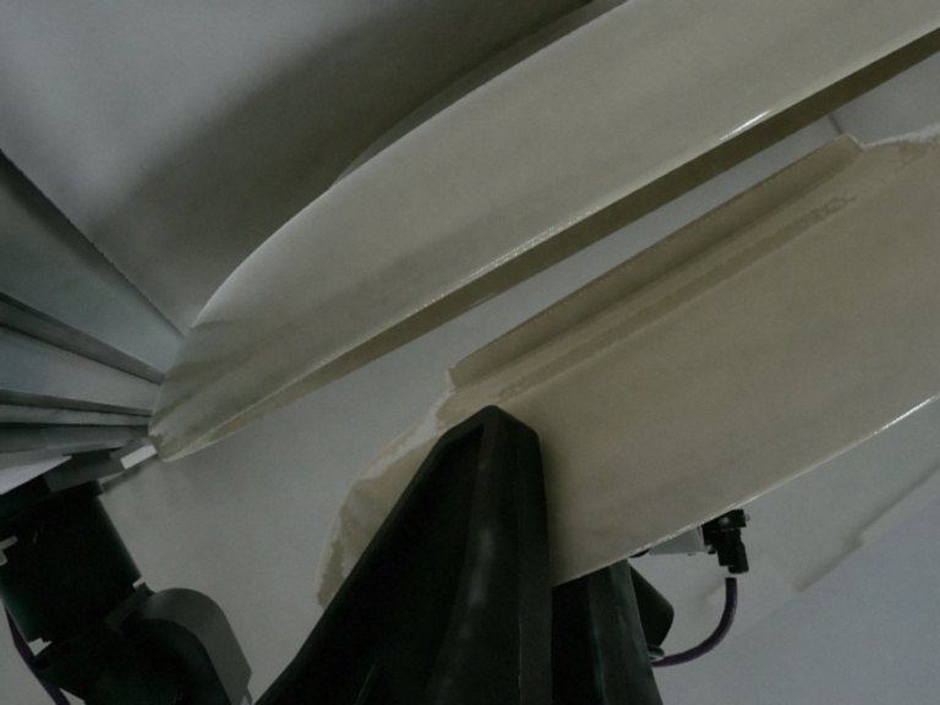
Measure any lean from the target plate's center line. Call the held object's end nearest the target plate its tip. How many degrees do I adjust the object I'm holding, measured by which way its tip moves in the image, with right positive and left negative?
2.6°
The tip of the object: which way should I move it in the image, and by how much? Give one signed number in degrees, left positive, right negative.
-2.6°
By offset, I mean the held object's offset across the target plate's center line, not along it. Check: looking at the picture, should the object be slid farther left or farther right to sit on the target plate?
Farther left
